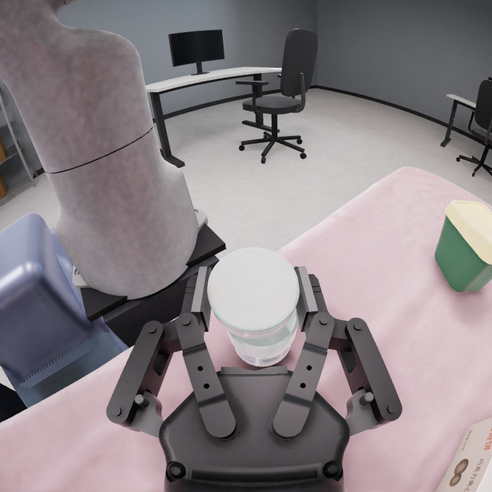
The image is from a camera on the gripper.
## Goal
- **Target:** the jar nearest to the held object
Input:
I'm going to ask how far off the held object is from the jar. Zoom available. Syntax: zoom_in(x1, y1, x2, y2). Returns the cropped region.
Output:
zoom_in(180, 210, 360, 390)
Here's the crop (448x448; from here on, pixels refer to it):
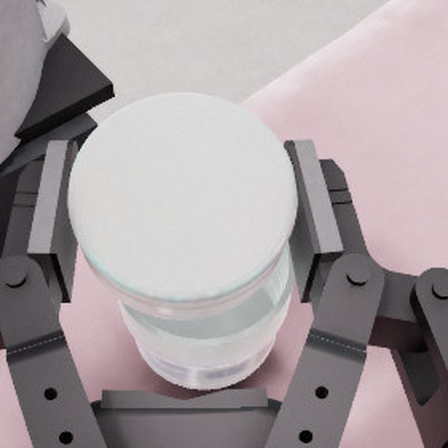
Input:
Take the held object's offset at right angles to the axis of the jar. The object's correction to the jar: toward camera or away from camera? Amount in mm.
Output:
Toward camera, 6.4 mm.
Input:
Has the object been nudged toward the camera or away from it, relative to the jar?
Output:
Away from it
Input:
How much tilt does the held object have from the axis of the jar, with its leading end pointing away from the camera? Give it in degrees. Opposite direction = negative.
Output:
12
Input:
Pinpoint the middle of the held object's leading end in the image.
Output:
[182, 218]
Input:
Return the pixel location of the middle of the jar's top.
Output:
[203, 260]
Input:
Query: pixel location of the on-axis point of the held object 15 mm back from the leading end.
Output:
[182, 195]
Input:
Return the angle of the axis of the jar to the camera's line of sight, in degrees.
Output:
30 degrees
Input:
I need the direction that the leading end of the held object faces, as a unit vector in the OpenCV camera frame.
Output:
[0.02, 0.56, 0.83]
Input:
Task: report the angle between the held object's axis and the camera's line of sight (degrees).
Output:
22 degrees
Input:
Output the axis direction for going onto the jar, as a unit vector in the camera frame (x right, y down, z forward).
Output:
[0.06, 0.72, 0.70]
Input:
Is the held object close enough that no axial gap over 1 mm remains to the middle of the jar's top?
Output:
no
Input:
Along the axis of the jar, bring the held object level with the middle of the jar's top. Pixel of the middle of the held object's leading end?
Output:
[184, 241]
